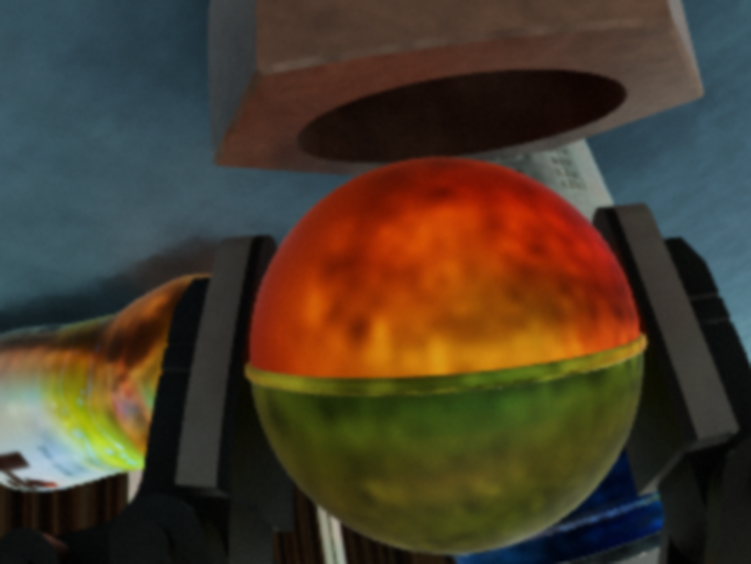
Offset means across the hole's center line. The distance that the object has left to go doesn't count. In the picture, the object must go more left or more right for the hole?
More right

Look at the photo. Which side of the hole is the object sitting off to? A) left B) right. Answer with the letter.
A

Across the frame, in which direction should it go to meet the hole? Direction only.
right

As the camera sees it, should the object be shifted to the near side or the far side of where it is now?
the far side

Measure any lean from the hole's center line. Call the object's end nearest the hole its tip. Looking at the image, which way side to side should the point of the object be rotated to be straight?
Left

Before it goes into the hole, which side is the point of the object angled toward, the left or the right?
It's angled toward the right.

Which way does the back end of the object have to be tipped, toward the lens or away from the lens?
Away from the lens
